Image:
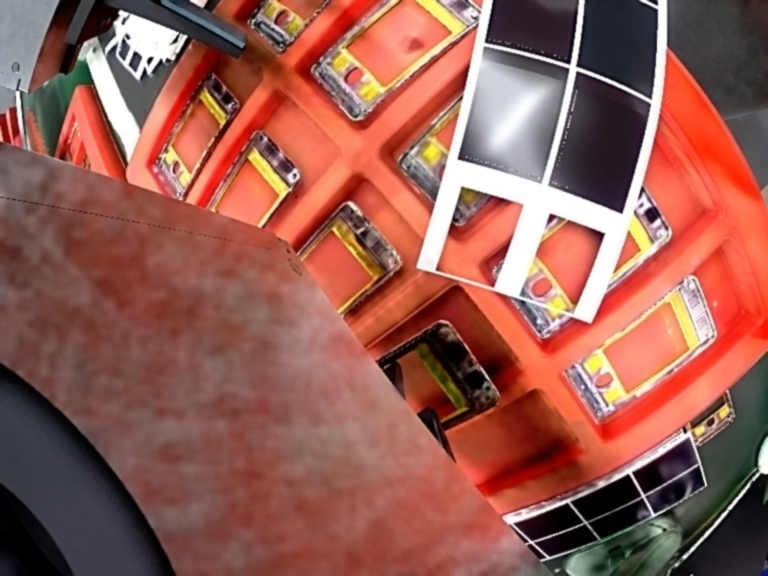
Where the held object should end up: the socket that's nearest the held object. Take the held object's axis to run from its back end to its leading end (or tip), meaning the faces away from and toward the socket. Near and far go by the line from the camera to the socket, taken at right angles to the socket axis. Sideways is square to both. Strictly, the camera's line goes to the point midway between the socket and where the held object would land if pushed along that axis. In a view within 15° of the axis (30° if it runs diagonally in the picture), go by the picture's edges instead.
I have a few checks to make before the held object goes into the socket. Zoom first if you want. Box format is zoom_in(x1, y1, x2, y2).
zoom_in(200, 106, 670, 576)
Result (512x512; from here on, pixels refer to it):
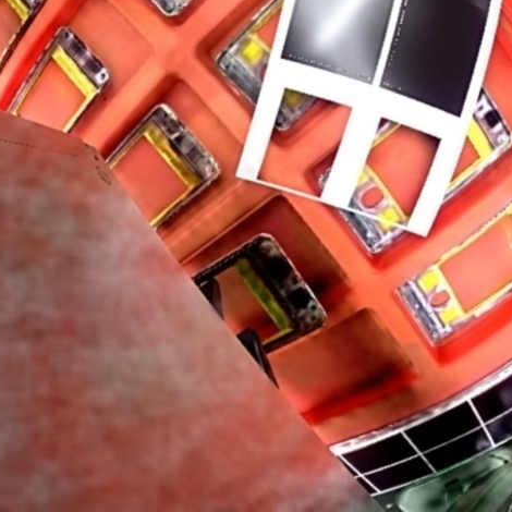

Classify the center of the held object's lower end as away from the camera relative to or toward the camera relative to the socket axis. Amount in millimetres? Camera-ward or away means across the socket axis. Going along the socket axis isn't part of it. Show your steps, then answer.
Leading end at (211, 323), socket at (223, 303)
Gap along the axis ≈ 31.3 mm
Pushed straight in, it lands at (228, 290)
Its miss has a component of 14.0 px toward the camera
Scale that way ≈ 1.52 px/mm
Offset = 14.0 / 1.52 = 9.2 mm
Answer: Toward, 9.2 mm

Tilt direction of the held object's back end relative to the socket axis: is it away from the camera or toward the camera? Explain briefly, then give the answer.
Leading end at (211, 323)
10 mm back along its center line: (205, 335)
If it were straight, that would be at (204, 336)
The difference has a component of 1.3 px toward the camera
At about 1.68 px/mm, that's 1.3 / 1.68 = 0.8 mm
Its back end leans asin(0.8 / 10) = 5° that way, so its leading end points away from the camera
Answer: Toward

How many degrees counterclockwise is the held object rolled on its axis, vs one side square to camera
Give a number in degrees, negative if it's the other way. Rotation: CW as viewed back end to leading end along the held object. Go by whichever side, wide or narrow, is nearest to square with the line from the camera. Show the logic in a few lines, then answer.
Across its leading end, its midline runs from (179, 282) to (241, 361)
Square to the camera, that would run from (163, 301) to (259, 344)
So it's rolled about 32° clockwise
Answer: -32

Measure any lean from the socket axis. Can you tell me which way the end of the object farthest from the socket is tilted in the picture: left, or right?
Right

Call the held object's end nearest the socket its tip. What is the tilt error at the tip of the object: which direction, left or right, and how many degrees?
Left, 2°

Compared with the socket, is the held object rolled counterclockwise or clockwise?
Clockwise

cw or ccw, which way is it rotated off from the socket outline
cw

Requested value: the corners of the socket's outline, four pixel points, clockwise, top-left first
(118, 310), (277, 188), (357, 287), (185, 380)

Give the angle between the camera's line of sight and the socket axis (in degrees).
36°

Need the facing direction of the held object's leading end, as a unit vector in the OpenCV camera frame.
[0.26, -0.22, 0.94]

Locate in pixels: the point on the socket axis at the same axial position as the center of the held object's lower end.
(206, 337)
